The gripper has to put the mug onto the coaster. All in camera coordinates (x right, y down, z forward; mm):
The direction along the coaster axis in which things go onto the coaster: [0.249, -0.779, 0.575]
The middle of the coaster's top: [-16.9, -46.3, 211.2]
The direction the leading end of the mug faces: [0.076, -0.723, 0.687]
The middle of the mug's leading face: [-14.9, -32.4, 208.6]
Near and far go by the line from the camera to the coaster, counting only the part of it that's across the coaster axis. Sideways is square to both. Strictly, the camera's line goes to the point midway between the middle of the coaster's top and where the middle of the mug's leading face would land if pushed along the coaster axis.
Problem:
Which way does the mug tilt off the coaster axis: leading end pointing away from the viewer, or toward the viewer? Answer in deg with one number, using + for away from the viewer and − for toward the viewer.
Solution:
10
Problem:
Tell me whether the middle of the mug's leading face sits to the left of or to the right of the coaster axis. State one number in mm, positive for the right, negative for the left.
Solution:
7.0
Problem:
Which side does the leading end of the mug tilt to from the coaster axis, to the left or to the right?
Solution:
Left
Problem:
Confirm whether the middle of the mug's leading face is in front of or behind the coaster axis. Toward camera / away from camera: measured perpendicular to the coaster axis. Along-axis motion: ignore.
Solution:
Behind
